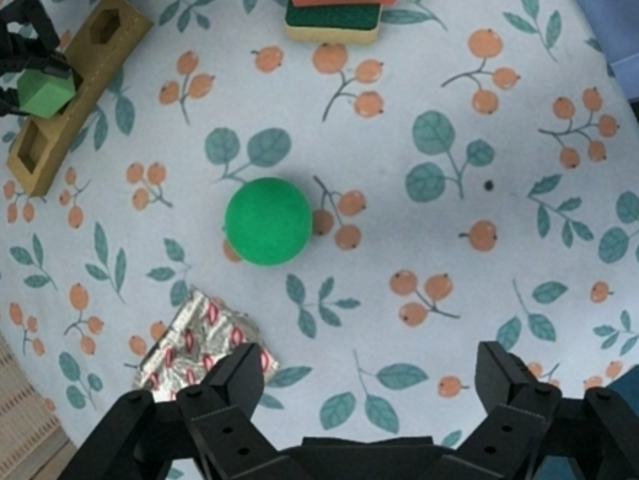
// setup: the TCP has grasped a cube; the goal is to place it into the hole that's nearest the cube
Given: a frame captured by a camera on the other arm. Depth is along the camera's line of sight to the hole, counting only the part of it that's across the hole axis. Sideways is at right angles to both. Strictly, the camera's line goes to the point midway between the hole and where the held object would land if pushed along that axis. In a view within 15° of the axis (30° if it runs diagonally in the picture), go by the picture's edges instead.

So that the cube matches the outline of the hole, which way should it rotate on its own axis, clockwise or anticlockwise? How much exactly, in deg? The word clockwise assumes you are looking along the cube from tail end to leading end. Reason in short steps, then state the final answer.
Across its leading end, its midline runs from (45, 104) to (73, 78)
Matched to the hole, that would run from (47, 109) to (71, 74)
So it's rolled about 21° clockwise
Final answer: anticlockwise, 21°

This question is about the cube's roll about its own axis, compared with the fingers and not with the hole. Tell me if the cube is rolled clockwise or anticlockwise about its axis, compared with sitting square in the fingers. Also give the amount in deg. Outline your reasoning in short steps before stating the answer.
Across its leading end, its midline runs from (45, 104) to (73, 78)
Square in the fingers, that would run from (46, 106) to (72, 76)
So it's rolled about 8° clockwise
Final answer: clockwise, 8°

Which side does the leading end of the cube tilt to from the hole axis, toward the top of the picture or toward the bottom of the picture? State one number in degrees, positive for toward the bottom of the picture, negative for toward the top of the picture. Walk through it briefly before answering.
Leading end at (59, 91)
30 mm back along its center line: (37, 82)
If it were straight, that would be at (36, 86)
The difference has a component of 4.8 px toward the top of the picture
At about 1.22 px/mm, that's 4.8 / 1.22 = 3.9 mm
Its tail end leans asin(3.9 / 30) = 7° that way, so its leading end points toward the bottom of the picture
Final answer: +7
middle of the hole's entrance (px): (63, 87)
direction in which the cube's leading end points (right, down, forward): [-0.05, -0.14, 0.99]
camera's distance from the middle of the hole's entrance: 40.2 cm
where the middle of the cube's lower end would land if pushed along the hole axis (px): (62, 92)
